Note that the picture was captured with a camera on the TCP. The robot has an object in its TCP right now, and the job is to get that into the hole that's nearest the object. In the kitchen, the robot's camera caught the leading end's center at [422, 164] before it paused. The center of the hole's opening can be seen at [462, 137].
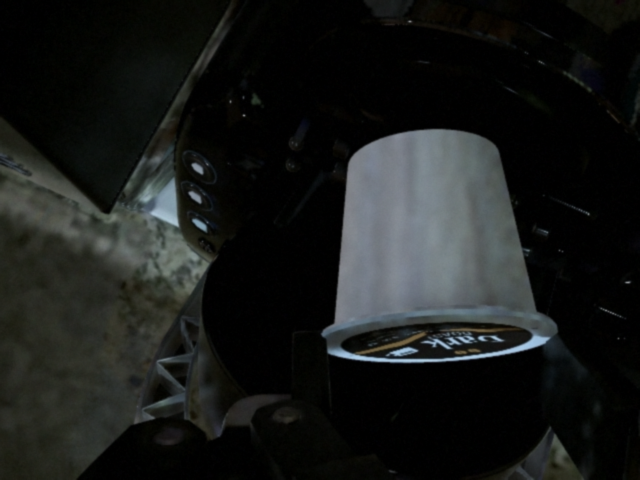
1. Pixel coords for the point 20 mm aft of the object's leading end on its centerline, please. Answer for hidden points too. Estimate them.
[428, 243]

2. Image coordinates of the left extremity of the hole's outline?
[380, 102]

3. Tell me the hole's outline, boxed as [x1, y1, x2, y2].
[380, 84, 549, 183]

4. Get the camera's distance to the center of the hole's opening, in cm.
20.0 cm

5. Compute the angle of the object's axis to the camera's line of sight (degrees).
66°

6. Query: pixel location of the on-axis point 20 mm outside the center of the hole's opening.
[432, 203]

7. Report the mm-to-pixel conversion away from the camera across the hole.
1.7

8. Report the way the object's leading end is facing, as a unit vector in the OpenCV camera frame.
[-0.02, -0.95, 0.32]

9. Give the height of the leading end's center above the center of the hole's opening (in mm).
17 mm

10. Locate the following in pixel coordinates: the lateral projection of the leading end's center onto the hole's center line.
[436, 194]

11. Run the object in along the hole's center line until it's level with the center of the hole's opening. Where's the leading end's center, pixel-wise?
[450, 103]

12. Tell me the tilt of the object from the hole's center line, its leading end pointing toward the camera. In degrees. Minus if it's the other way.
-4

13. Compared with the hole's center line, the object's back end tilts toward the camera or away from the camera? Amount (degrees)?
toward, 4°

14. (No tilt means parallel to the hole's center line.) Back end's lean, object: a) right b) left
a

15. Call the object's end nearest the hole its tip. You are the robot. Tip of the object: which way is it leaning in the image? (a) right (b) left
b

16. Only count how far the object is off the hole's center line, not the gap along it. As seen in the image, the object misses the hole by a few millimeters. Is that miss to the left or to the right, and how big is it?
To the left, 6 mm

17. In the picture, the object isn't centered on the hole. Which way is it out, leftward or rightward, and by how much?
Leftward, 6 mm

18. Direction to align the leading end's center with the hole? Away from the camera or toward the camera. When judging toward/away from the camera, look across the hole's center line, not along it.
away

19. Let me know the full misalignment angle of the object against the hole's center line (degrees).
26°

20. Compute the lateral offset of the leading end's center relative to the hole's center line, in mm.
16 mm
